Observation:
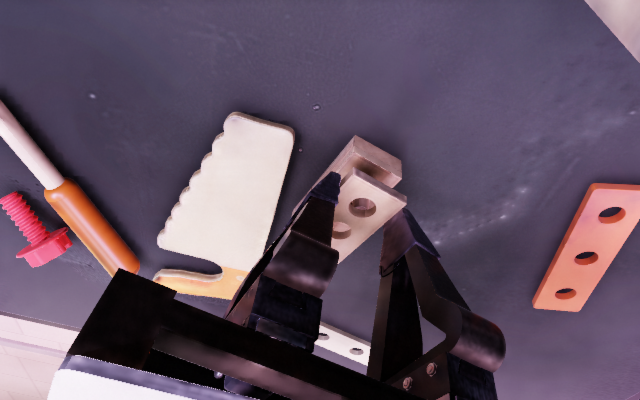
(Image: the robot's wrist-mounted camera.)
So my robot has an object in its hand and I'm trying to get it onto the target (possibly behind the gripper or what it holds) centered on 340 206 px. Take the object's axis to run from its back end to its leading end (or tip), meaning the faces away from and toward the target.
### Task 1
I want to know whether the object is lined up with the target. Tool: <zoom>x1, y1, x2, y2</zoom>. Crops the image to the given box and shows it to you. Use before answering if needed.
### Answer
<zoom>270, 60, 510, 300</zoom>
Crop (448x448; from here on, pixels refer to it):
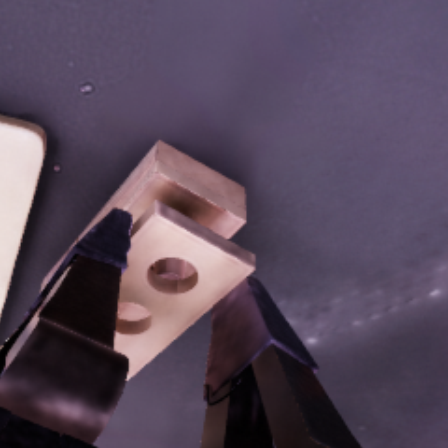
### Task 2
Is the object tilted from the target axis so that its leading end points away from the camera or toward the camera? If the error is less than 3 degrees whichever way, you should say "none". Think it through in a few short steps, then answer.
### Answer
If it were straight, the object would be seen about 47° from end-on
It's seen about 47° from end-on
Its back end leans 47 - 47 = 0°
So: none
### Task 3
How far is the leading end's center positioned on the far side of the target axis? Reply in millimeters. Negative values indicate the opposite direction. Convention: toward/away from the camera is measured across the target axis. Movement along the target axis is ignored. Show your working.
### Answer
Leading end at [127, 305], target at [131, 272]
Gap along the axis ≈ 21.7 mm
Pushed straight on, it lands at [134, 249]
Its miss has a component of 23.0 px toward the camera
Scale that way ≈ 2.54 px/mm
Offset = 23.0 / 2.54 = 9.1 mm
So: -9.1
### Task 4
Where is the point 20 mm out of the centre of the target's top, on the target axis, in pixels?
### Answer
[125, 323]
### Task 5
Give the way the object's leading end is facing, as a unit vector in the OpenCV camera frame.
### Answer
[0.13, -0.69, 0.71]
